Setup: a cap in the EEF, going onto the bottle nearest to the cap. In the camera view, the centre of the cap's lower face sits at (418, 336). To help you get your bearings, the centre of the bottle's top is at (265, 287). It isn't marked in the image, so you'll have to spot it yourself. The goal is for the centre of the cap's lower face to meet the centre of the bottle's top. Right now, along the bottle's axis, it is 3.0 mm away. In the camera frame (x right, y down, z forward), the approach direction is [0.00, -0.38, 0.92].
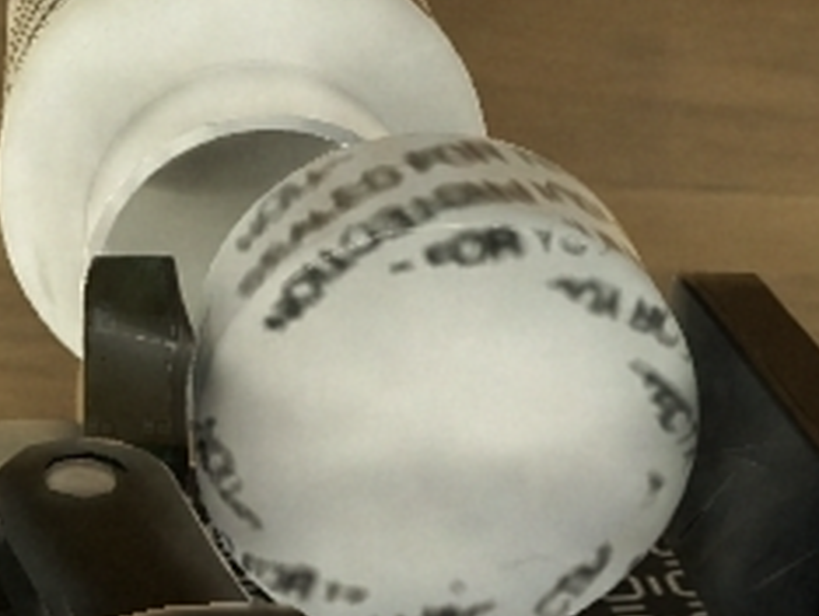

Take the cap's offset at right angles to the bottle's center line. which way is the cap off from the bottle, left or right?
right
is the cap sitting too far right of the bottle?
yes
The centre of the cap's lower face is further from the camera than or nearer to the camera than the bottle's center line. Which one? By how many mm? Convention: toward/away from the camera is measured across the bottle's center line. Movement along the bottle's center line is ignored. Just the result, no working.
Further, 6.7 mm
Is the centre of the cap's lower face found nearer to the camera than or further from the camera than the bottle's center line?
Further
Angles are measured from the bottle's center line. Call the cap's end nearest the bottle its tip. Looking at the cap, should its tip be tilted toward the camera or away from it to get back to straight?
away
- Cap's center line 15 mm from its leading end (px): (449, 432)
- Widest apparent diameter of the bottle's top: 369 px
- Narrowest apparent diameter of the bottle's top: 332 px
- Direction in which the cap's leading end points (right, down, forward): [0.00, -0.43, 0.90]
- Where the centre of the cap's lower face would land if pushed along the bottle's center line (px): (413, 320)
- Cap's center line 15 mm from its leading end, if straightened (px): (450, 423)
